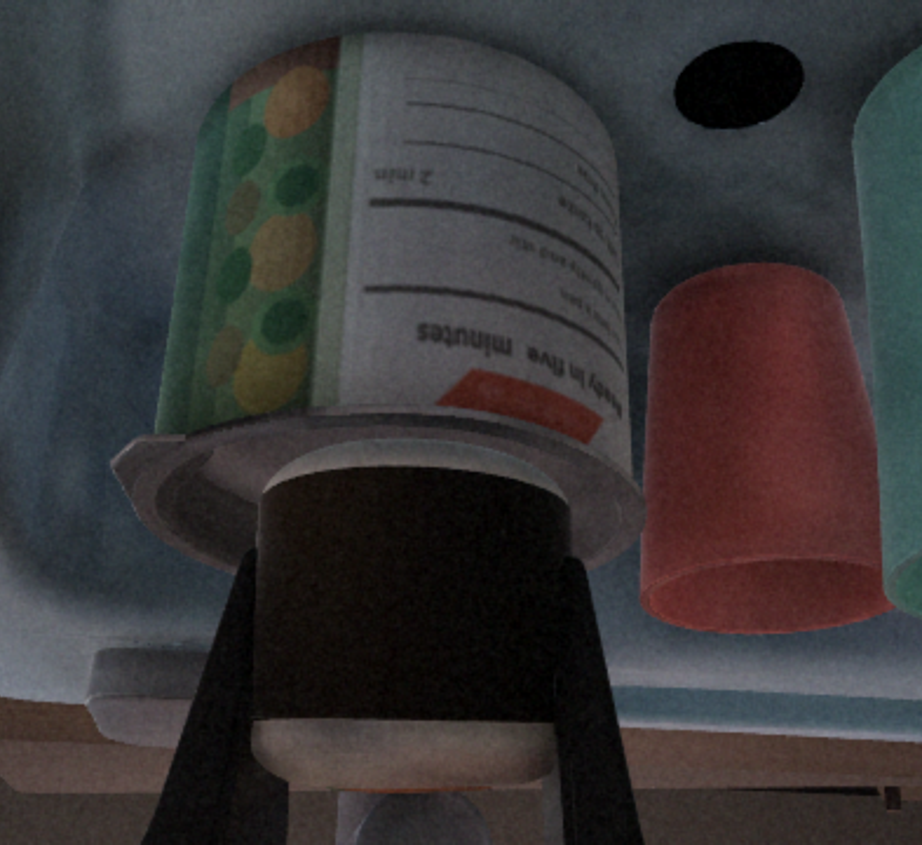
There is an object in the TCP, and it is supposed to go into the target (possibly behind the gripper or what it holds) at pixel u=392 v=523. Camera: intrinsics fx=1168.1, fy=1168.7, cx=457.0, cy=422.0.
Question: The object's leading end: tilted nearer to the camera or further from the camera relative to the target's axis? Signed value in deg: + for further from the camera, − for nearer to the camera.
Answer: -8
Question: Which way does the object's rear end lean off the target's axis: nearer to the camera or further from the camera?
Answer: further
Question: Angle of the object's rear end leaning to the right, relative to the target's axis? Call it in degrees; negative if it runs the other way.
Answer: 1
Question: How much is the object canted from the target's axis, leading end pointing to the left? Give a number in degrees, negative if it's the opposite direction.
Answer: 1
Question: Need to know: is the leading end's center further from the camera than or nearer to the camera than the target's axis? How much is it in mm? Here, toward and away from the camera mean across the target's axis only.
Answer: nearer, 29.1 mm
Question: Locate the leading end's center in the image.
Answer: (417, 469)
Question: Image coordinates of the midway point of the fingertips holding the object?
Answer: (425, 575)
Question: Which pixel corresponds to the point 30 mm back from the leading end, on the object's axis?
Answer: (411, 758)
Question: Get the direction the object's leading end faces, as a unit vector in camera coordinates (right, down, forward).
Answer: [0.01, -0.95, 0.30]
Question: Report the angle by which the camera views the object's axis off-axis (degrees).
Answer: 75°
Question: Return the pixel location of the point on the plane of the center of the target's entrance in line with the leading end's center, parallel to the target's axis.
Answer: (419, 430)
